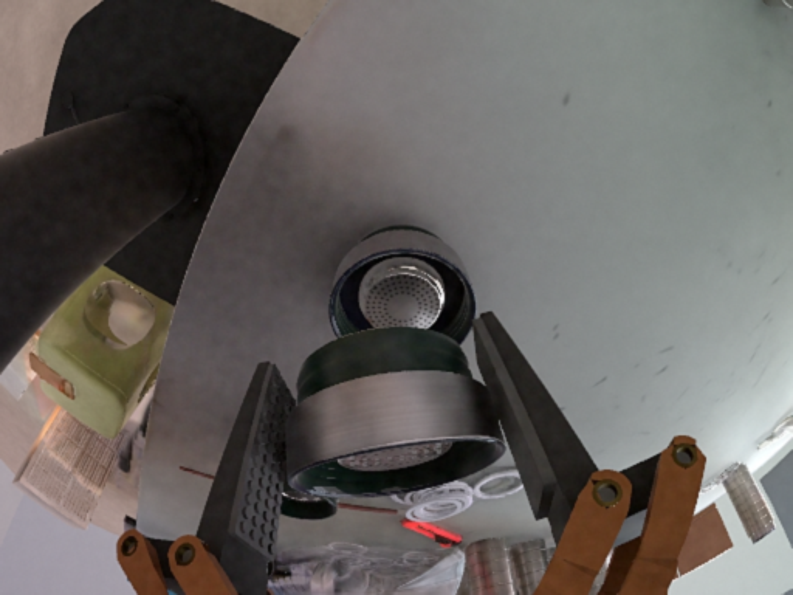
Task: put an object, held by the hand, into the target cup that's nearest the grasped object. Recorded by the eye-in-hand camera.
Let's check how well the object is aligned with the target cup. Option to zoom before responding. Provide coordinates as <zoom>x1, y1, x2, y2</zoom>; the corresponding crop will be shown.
<zoom>130, 90, 570, 530</zoom>
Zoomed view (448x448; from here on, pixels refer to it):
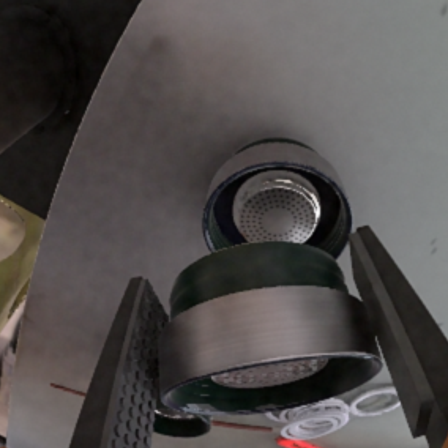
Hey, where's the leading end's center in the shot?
(257, 290)
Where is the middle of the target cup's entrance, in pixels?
(278, 230)
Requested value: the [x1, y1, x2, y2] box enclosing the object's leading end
[171, 239, 339, 325]
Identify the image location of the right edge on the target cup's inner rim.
(349, 228)
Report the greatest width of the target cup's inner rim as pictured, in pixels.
143 px
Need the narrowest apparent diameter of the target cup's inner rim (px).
116 px
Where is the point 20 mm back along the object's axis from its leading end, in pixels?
(265, 343)
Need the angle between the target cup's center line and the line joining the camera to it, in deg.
37°
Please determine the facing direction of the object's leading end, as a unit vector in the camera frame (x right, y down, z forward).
[-0.16, -0.75, 0.64]
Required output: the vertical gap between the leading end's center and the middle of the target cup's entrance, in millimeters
41.9 mm
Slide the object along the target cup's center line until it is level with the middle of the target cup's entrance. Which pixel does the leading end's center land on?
(257, 221)
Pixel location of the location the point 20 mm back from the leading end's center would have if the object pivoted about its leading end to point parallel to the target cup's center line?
(256, 336)
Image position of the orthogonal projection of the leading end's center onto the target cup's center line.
(282, 300)
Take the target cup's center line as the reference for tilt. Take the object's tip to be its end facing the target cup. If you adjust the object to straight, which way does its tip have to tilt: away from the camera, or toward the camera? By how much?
Away from the camera, 16 degrees
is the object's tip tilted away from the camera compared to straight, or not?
no
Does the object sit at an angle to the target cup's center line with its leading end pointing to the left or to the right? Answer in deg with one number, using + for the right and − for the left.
-7
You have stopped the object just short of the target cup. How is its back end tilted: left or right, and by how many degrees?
Right, 7°
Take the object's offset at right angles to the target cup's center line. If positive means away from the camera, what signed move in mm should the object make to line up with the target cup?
+5.2 mm
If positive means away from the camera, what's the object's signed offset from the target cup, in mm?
-5.2 mm
